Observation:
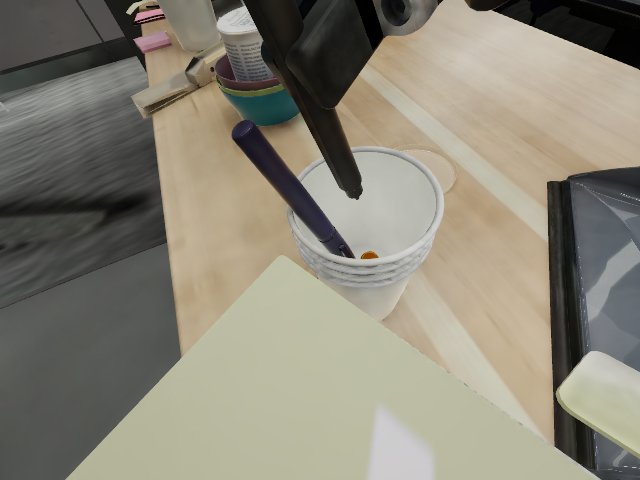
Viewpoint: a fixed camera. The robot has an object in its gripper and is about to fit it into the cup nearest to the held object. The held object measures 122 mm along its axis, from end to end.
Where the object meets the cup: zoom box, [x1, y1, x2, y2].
[260, 60, 530, 330]
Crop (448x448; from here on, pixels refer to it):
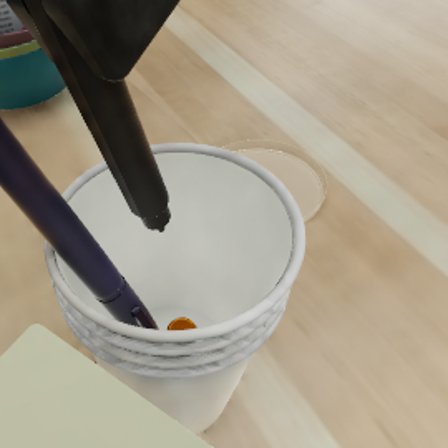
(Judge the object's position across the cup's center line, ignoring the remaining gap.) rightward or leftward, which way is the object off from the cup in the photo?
leftward
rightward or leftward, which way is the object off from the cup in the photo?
leftward
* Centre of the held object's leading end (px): (162, 230)
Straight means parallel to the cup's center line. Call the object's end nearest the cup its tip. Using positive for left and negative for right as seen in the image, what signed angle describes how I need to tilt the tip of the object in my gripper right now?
12°
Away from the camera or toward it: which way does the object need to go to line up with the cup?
away
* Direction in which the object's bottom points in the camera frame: [0.34, 0.41, 0.85]
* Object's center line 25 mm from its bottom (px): (139, 179)
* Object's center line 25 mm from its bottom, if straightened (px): (160, 164)
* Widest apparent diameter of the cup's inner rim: 241 px
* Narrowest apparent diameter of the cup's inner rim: 180 px
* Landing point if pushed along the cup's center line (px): (162, 233)
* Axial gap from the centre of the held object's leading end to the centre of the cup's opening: 0.15 cm
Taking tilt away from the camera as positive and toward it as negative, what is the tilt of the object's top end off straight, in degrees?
-10°
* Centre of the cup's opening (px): (170, 226)
